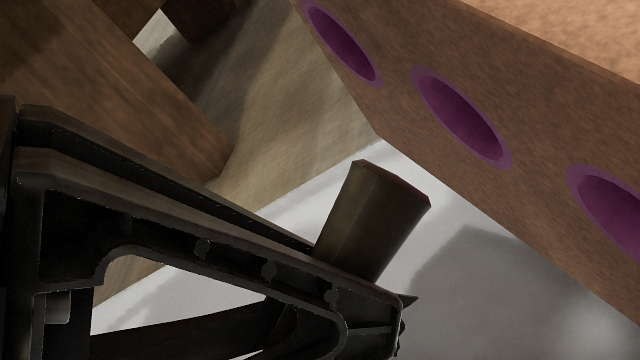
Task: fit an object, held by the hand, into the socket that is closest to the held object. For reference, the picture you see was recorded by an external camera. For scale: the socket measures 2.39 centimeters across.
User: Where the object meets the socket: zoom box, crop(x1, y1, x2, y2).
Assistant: crop(240, 10, 580, 350)
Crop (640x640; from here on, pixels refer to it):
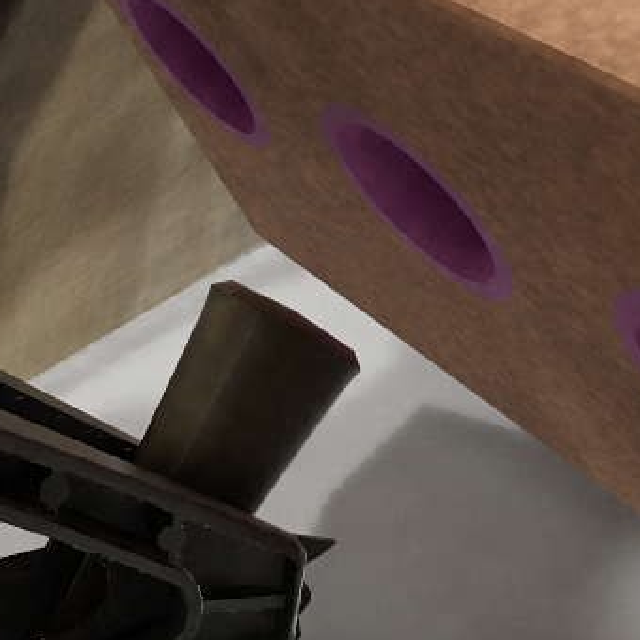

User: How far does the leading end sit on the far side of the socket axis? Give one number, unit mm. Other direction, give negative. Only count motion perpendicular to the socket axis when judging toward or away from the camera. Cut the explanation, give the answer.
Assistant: -0.3

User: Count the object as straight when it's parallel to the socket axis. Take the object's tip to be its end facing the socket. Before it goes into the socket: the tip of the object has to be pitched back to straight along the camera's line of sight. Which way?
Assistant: Away from the lens

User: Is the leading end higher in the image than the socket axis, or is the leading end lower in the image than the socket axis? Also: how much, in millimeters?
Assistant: higher, 0.5 mm

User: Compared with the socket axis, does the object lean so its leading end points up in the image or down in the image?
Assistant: up
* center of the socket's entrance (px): [413, 203]
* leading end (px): [295, 310]
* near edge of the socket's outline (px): [437, 181]
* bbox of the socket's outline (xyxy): [335, 121, 496, 284]
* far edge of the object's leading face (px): [291, 310]
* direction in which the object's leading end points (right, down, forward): [0.50, -0.86, -0.03]
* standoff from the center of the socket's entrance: 17.6 mm
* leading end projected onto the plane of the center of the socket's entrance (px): [410, 200]
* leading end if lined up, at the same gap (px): [298, 314]
